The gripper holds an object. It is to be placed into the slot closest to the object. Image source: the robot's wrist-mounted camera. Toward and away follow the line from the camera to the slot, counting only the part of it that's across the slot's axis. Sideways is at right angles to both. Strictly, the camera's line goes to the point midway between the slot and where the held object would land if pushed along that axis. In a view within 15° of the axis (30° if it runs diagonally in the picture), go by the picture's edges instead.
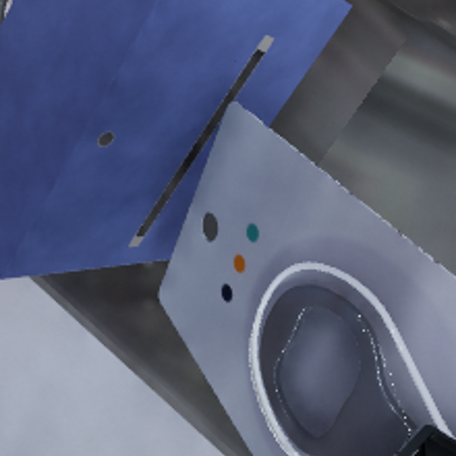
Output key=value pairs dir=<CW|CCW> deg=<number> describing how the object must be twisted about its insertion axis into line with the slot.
dir=CW deg=10
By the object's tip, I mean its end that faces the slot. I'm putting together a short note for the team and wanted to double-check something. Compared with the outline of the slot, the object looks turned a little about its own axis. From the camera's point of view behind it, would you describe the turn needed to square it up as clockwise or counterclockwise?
Clockwise
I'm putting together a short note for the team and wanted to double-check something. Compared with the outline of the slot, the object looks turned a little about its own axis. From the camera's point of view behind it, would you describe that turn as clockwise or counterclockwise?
Counterclockwise
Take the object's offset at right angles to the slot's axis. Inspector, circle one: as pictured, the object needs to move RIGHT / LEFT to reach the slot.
Right
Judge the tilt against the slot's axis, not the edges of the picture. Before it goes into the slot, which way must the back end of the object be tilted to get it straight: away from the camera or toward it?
The back end must be tilted 13° away from the camera.
